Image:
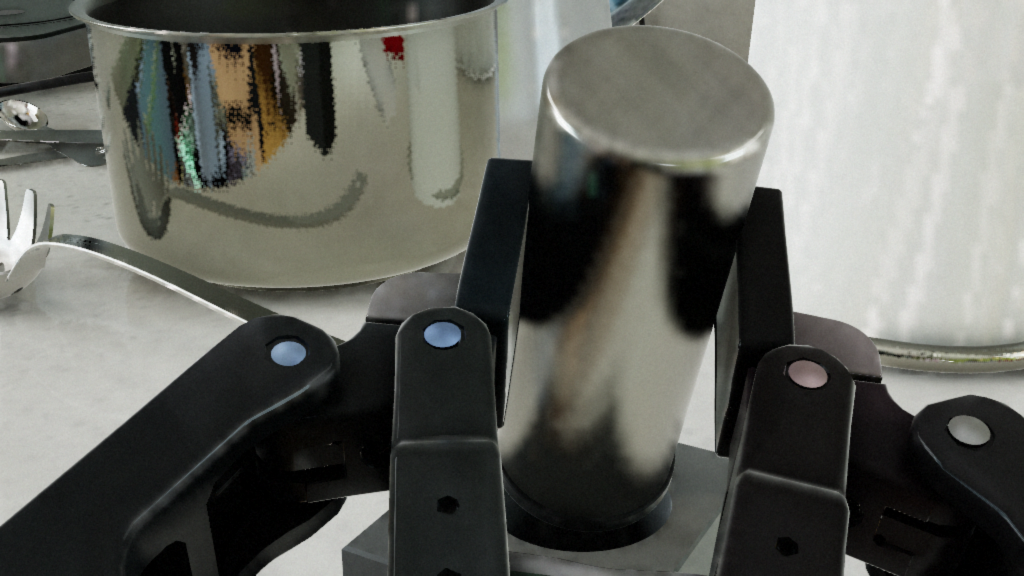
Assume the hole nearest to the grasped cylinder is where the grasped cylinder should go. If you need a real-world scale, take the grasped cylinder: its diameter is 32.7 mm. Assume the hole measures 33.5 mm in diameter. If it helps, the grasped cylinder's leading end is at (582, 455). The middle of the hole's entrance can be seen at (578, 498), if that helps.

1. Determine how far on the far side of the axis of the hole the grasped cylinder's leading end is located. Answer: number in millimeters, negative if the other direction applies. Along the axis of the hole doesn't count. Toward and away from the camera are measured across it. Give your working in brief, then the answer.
Bottom at (582, 455), hole at (578, 498)
Gap along the axis ≈ 7.5 mm
Pushed straight in, it lands at (581, 491)
Its miss has a component of 6.9 px to the far side
Scale that way ≈ 2.91 px/mm
Offset = 6.9 / 2.91 = 2.4 mm
Answer: 2.4
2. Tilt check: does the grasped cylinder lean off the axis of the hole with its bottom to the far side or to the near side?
far side
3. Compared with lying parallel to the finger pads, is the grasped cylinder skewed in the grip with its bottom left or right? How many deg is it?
left, 3°
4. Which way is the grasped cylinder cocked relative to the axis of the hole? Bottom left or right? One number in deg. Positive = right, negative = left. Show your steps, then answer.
Bottom at (582, 455)
50 mm back along its center line: (624, 257)
If it were straight, that would be at (587, 189)
The difference has a component of 36.2 px right
At about 6.35 px/mm, that's 36.2 / 6.35 = 5.7 mm
Its rear end leans asin(5.7 / 50) = 7° that way, so its bottom points left
Answer: -7
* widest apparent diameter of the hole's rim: 186 px
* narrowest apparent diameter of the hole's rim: 99 px
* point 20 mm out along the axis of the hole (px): (580, 399)
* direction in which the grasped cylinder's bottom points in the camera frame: [-0.09, 0.70, 0.71]
